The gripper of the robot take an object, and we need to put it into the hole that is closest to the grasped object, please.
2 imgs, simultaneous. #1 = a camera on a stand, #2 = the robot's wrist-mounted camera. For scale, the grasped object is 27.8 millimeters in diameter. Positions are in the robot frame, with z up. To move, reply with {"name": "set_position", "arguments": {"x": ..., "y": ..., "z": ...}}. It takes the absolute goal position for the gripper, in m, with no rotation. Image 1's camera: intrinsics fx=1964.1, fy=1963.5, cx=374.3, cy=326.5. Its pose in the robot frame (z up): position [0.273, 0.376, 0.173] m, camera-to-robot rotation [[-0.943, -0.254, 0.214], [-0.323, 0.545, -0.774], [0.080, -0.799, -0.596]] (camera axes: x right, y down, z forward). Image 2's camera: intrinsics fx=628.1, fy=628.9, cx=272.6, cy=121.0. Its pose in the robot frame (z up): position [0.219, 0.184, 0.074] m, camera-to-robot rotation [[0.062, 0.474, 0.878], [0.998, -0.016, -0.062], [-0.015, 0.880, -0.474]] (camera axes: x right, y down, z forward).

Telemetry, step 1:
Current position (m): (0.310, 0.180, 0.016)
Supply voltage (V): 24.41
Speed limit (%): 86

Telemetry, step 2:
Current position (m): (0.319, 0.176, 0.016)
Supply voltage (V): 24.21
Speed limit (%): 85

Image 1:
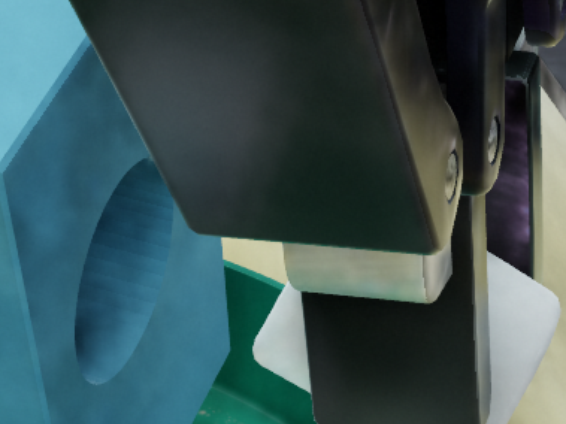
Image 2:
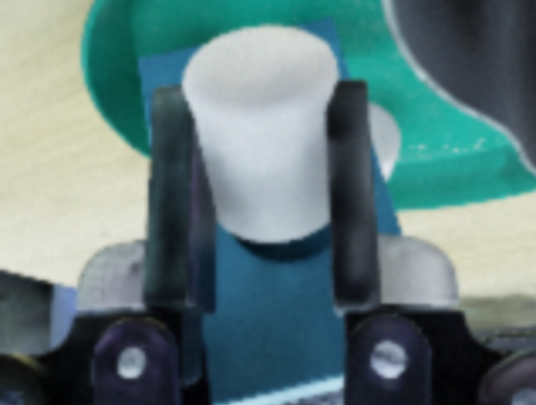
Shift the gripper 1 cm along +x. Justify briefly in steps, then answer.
Now at (0.319, 0.176, 0.016)
Move by (0.010, 0.000, 0.000)
x: 0.319 + 0.010 = 0.329
y: 0.176 + 0.000 = 0.176
z: 0.016 + 0.000 = 0.016
=> {"name": "set_position", "arguments": {"x": 0.329, "y": 0.176, "z": 0.016}}
